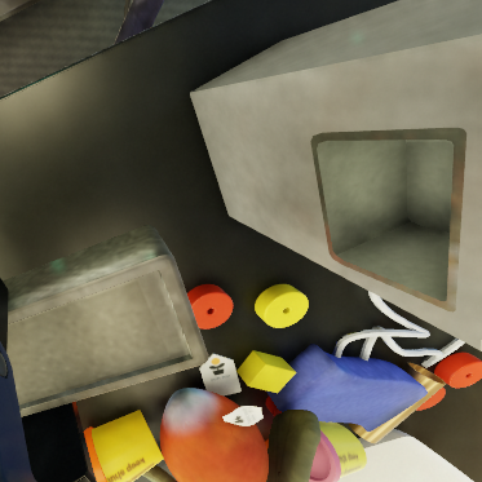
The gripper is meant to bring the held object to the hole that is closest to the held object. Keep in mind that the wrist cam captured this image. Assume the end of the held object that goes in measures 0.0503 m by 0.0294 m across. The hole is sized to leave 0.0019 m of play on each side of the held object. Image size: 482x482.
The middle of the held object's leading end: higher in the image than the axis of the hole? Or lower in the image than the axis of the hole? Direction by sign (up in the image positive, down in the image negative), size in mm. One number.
4.8

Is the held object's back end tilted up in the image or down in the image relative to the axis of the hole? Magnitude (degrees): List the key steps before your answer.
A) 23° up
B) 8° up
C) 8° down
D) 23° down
Leading end at (180, 288)
50 mm back along its center line: (55, 327)
If it were straight, that would be at (58, 345)
The difference has a component of 18.1 px up in the image
At about 2.73 px/mm, that's 18.1 / 2.73 = 6.6 mm
Its back end leans asin(6.6 / 50) = 8° that way, so its leading end points down in the image
=> B

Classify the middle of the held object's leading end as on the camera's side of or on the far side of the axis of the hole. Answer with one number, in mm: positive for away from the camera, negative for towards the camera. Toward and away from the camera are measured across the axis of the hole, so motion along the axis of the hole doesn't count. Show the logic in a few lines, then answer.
Leading end at (180, 288), hole at (375, 215)
Gap along the axis ≈ 63.4 mm
Pushed straight in, it lands at (360, 204)
Its miss has a component of 3.4 px away from the camera
Scale that way ≈ 2.57 px/mm
Offset = 3.4 / 2.57 = 1.3 mm
=> 1.3

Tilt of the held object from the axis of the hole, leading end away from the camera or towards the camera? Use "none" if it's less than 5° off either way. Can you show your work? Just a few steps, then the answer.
If it were straight, the held object would be seen about 83° from end-on
It's seen about 86° from end-on
Its back end leans 86 - 83 = 3° away from the camera, so its leading end points towards the camera
=> none

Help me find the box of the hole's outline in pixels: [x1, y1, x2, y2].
[314, 134, 453, 308]

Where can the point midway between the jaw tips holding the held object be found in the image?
(13, 343)
